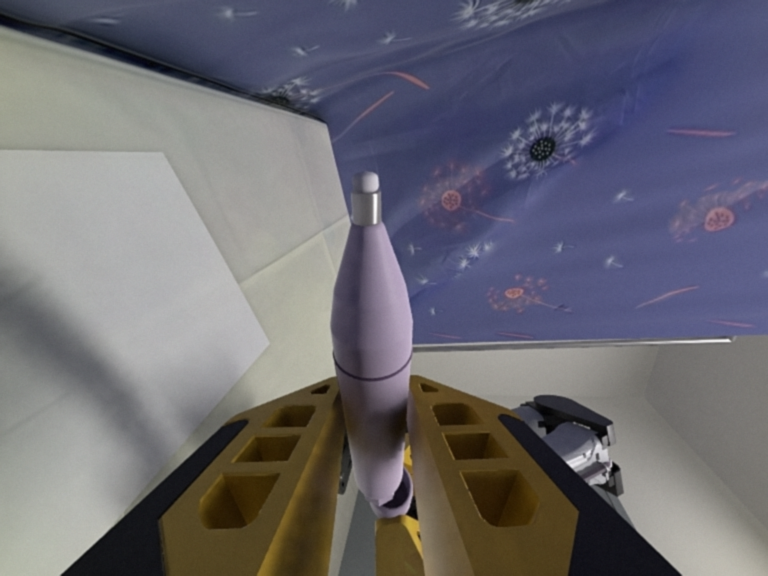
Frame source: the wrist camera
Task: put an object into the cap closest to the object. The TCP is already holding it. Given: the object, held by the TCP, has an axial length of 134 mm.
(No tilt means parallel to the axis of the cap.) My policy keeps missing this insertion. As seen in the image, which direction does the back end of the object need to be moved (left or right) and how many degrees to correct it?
Right, 3 degrees
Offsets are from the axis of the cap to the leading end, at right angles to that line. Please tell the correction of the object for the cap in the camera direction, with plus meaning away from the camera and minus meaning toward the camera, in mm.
+1.7 mm
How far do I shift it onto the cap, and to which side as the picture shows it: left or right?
5.8 mm to the right
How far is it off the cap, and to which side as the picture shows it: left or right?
5.8 mm to the left
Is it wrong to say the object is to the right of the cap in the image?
Yes
